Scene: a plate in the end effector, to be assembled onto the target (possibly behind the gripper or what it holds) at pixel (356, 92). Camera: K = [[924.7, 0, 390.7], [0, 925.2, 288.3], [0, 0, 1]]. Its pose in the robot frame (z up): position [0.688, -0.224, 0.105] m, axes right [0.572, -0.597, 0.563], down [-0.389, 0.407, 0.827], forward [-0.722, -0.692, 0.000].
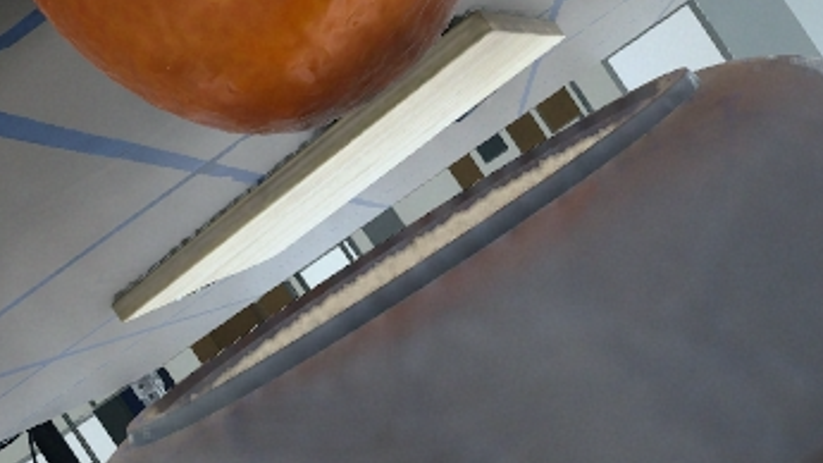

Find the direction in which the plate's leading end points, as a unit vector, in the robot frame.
[0.08, 0.04, -1.00]
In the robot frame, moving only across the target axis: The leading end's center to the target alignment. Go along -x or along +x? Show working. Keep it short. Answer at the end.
Move right ≈ 8.2 mm, along [0.73, -0.68, 0.00]
Move farther from the camera ≈ 0.6 mm, along [-0.68, -0.73, 0.00]
x: 8.2 × 0.73 + 0.6 × -0.68 = 5.6 mm
Answer: +x
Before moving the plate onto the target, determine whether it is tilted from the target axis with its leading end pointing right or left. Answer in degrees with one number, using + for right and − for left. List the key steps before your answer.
Leading end at x=399, y=245
30 mm back along its center line: x=497, y=396
If it were straight, that would be at x=502, y=396
The difference has a component of 5.0 px left
At about 6.06 px/mm, that's 5.0 / 6.06 = 0.8 mm
Its rear end leans asin(0.8 / 30) = 2° that way, so its leading end points right
Answer: 2
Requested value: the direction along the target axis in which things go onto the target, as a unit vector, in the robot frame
[0.00, 0.00, -1.00]
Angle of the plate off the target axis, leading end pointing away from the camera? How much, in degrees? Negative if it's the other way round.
-5
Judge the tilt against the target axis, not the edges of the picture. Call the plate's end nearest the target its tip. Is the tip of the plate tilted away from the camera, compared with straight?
No
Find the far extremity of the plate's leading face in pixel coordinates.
x=398, y=231
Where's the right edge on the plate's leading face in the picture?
x=671, y=70
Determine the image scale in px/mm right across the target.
6.1
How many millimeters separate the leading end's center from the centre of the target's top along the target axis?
24.5 mm
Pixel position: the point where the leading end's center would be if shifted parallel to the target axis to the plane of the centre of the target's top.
x=315, y=121
